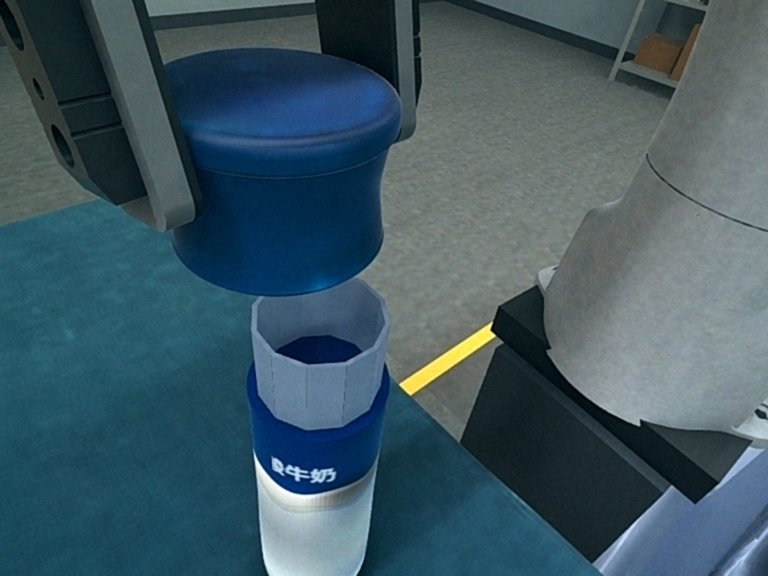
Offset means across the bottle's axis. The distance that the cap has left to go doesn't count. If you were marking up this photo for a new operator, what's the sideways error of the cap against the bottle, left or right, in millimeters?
Left, 9.8 mm
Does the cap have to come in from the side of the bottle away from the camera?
No
